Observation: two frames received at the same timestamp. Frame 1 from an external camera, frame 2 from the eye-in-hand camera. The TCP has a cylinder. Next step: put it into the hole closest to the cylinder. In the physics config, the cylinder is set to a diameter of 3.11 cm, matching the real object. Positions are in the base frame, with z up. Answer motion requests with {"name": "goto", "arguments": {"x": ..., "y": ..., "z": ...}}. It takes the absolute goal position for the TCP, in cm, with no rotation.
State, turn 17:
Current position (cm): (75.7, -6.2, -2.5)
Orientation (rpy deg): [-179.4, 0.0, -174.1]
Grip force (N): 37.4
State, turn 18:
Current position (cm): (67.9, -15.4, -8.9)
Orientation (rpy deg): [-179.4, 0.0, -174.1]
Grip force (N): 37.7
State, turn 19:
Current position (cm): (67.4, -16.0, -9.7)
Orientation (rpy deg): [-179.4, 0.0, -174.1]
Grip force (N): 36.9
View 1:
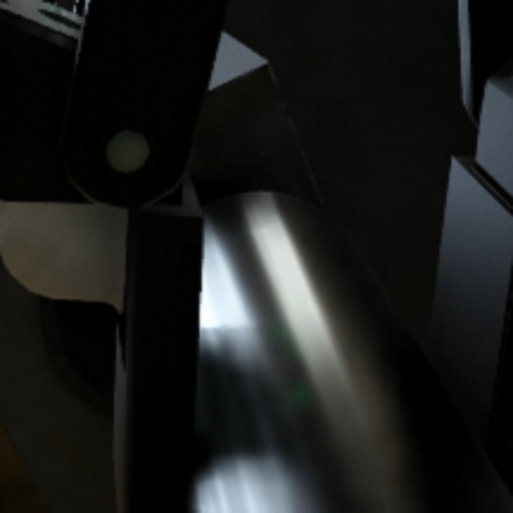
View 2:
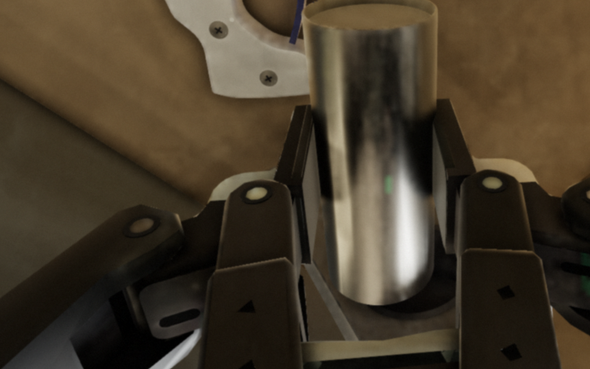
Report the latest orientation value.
[-179.4, 0.0, -174.1]
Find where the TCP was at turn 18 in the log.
(67.9, -15.4, -8.9)
